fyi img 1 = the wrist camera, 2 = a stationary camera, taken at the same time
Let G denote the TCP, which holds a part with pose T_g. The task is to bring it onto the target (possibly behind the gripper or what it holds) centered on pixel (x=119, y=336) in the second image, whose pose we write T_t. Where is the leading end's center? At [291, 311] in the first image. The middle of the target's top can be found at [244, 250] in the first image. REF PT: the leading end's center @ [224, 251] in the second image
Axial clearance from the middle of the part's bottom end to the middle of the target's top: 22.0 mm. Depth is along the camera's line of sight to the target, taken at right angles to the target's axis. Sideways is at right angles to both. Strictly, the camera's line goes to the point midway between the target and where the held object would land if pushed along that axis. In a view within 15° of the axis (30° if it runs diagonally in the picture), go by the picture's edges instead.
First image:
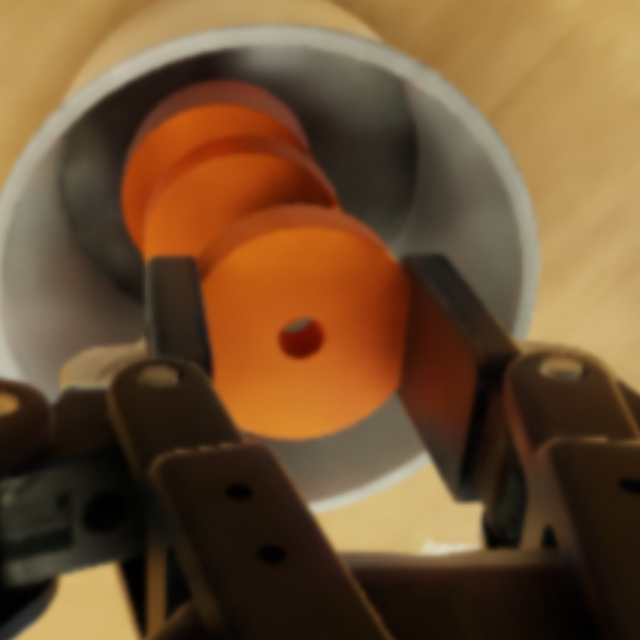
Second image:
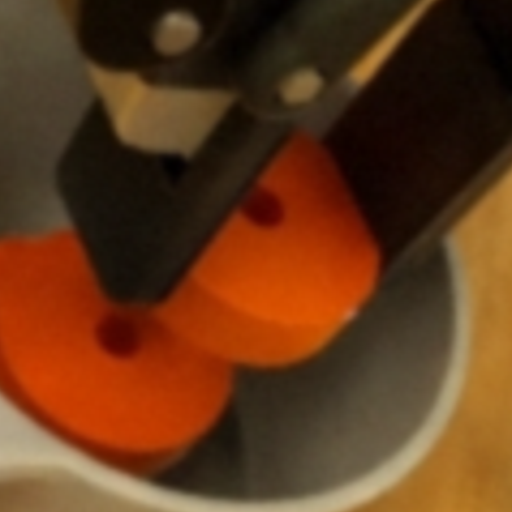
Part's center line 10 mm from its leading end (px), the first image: [301, 338]
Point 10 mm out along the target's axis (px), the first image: [248, 274]
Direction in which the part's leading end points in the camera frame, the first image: [-0.03, -0.43, 0.90]
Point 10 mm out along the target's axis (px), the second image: [146, 299]
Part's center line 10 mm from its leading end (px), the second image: [260, 204]
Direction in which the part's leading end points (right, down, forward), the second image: [-0.47, 0.44, 0.76]
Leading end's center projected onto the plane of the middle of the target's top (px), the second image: [157, 336]
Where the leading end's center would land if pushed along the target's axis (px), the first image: [279, 253]
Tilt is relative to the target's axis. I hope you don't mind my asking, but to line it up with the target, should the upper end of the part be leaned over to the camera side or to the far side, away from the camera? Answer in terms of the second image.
Camera side
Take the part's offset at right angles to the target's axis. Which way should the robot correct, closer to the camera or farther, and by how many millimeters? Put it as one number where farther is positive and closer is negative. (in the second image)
-4.4 mm
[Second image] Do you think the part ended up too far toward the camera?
No
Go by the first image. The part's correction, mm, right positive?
-5.9 mm
